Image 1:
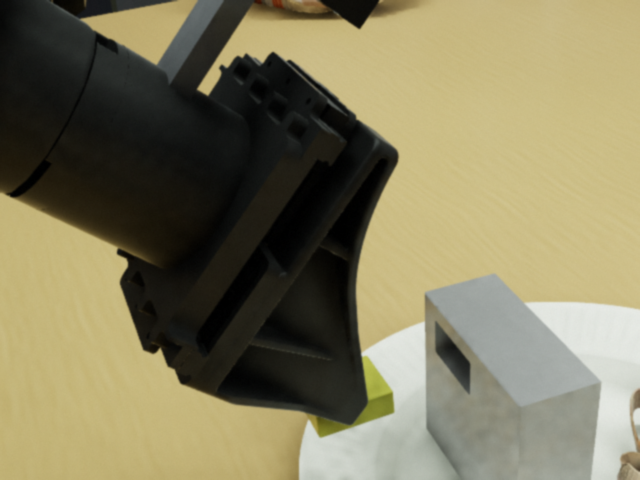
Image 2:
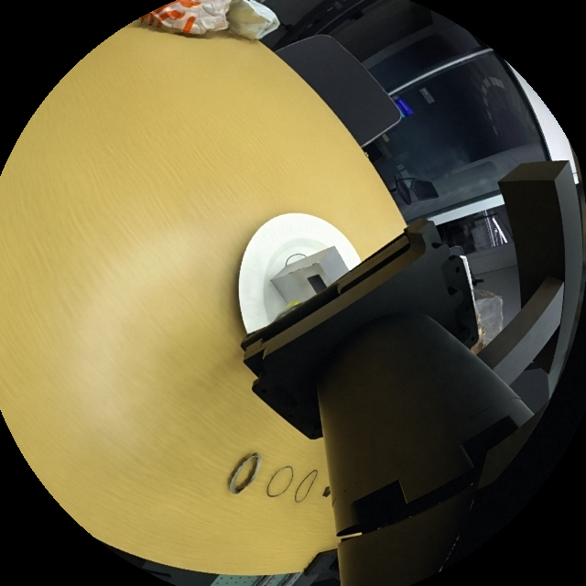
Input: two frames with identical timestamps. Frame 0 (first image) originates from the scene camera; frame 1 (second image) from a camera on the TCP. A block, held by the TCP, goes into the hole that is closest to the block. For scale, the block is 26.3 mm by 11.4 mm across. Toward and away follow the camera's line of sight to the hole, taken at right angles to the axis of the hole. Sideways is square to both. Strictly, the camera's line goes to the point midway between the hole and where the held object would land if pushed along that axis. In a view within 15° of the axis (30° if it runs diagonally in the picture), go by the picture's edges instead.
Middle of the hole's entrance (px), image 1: [452, 357]
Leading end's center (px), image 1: [381, 383]
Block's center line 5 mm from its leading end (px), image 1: [369, 387]
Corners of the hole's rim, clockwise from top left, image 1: [435, 319], [470, 363], [469, 396], [435, 351]
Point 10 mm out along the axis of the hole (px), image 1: [429, 363]
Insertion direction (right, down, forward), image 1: [0.94, -0.23, 0.26]
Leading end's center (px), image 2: [302, 312]
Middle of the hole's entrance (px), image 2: [321, 289]
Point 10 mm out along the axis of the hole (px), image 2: [316, 295]
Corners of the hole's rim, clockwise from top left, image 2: [306, 277], [318, 273], [335, 301], [322, 303]
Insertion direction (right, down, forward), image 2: [0.55, -0.59, 0.59]
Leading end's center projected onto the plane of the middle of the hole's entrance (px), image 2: [320, 290]
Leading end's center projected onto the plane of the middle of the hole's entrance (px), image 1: [453, 362]
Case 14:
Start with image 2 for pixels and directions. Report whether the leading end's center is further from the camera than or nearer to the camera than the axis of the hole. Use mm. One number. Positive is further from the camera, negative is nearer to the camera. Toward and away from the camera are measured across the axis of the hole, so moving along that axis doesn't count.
2.1
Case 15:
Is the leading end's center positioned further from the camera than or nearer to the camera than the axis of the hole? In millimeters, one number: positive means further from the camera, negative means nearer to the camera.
2.1
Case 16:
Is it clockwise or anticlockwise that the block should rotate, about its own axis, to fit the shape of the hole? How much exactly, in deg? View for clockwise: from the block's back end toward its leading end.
1.7° clockwise
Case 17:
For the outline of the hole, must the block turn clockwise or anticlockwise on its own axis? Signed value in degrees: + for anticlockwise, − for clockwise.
-1.7
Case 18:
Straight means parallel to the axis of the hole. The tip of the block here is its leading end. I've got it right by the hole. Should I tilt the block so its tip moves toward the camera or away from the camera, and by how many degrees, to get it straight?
Tip away from the camera, 2.1°
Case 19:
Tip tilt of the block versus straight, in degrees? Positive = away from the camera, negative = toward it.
-2.1°
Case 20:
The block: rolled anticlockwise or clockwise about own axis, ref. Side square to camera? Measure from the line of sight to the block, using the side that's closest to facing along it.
Clockwise
